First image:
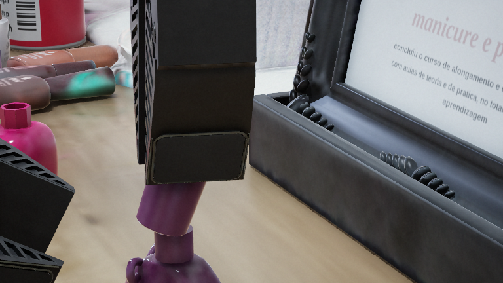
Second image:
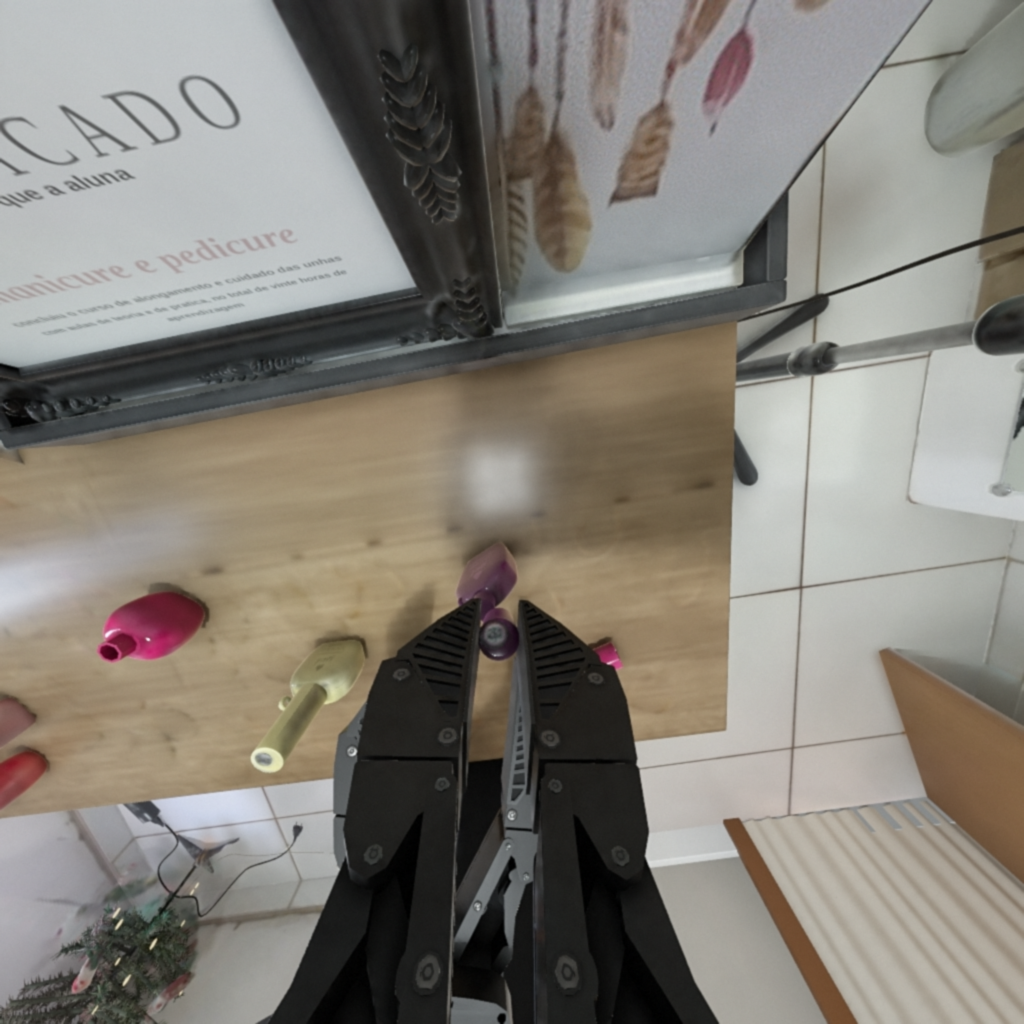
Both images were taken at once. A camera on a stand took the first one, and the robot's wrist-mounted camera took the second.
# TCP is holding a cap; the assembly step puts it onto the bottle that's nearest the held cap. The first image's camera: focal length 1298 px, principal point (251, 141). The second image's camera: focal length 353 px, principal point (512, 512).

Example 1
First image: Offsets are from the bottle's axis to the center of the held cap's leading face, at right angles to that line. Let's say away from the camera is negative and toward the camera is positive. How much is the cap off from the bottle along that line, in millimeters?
+8.5 mm
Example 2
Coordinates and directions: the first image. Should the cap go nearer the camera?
No
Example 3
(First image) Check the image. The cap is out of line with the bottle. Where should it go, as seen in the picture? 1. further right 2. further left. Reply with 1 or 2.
1
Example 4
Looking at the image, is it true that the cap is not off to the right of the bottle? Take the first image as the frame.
Yes
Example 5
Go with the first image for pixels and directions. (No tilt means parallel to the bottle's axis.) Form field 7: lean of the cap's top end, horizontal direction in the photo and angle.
Right, 20°
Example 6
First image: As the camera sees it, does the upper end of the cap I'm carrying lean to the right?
Yes
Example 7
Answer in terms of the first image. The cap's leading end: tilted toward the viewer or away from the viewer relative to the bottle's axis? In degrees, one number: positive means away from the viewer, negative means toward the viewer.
-1
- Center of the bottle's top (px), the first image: (173, 228)
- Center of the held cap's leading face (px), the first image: (160, 225)
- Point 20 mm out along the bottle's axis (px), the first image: (171, 163)
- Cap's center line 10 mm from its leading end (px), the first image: (171, 194)
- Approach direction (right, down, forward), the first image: [0.01, 0.96, 0.29]
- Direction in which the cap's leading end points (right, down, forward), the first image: [-0.33, 0.92, 0.22]
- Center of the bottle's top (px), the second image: (483, 609)
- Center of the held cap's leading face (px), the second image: (498, 622)
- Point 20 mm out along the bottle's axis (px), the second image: (480, 633)
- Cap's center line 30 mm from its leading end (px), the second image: (498, 639)
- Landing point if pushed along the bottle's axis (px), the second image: (498, 618)
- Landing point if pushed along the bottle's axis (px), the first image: (161, 239)
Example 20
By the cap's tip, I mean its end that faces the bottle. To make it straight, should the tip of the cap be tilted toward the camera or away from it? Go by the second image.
The tip should be tilted 20° toward the camera.
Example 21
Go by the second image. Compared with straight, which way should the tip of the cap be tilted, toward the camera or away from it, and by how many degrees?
Toward the camera, 20°
